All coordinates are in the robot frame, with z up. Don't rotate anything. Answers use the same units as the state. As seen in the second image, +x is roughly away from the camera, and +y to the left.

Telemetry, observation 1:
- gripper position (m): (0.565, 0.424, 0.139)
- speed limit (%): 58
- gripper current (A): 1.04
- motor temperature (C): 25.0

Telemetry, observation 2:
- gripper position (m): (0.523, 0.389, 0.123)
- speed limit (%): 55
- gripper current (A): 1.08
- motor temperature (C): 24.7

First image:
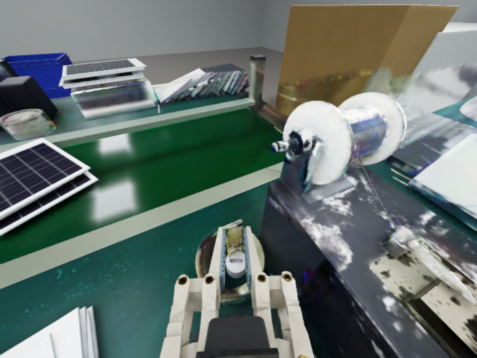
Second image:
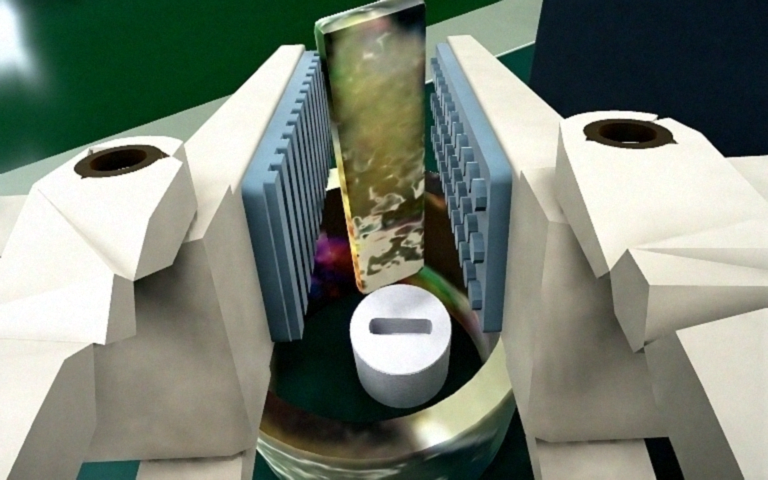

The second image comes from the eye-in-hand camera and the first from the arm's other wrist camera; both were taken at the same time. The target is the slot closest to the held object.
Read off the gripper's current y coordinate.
0.389 m

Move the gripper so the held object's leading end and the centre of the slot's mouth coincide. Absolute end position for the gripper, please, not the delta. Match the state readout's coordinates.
(0.523, 0.387, 0.094)

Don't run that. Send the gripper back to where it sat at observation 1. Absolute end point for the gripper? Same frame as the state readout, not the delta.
(0.565, 0.424, 0.139)

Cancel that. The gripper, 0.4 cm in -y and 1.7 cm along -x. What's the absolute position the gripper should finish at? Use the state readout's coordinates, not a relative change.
(0.506, 0.385, 0.123)
